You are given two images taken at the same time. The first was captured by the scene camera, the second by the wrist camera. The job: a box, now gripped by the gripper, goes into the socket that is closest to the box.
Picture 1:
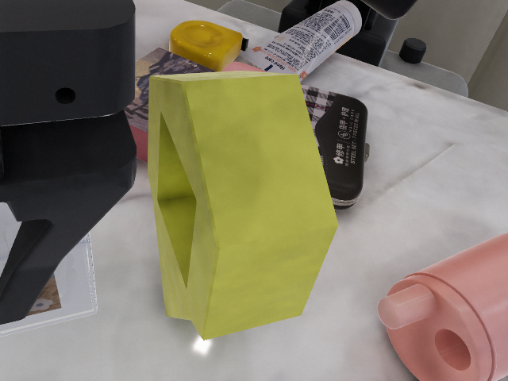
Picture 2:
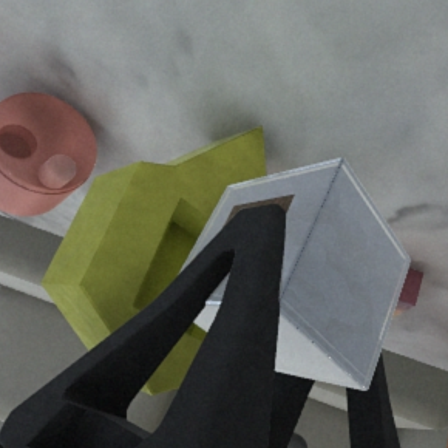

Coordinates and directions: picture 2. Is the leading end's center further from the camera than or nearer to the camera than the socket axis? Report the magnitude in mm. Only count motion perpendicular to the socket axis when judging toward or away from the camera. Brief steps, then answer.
Picture 2: leading end at (241, 279), socket at (201, 277)
Picture 1: leading end at (83, 221), socket at (173, 200)
Let g be the gap along the axis, d the offset away from picture 2's camera, and s the offset downward in picture 2
s ≈ 0.4 mm
In picture 2 it looks 12.9 mm out along the axis: 0.61 g + 0.79 d = 12.9
In picture 1 it looks 28.5 mm out along the axis: 0.98 g + 0.19 d - 0.07 s = 28.5
Solving: g = 30.5 mm, d = -7.2 mm
=> Nearer, 7.2 mm
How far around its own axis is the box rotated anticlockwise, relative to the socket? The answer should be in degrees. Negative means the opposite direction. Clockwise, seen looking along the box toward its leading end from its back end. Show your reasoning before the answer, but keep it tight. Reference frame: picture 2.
Across its leading end, its midline runs from (212, 337) to (267, 227)
Matched to the socket, that would run from (218, 340) to (262, 222)
So it's rolled about 7° clockwise
=> -7
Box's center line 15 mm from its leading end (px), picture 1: (31, 230)
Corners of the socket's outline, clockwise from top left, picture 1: (160, 109), (197, 201), (186, 290), (157, 200)
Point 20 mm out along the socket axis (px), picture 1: (114, 209)
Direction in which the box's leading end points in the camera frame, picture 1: [0.92, -0.16, 0.37]
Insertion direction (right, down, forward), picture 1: [0.92, -0.14, 0.36]
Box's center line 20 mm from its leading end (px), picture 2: (287, 279)
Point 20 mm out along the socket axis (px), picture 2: (235, 278)
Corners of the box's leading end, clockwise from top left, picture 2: (227, 184), (300, 263), (254, 367), (161, 300)
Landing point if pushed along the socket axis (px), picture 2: (186, 277)
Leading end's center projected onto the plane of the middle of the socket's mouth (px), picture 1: (178, 206)
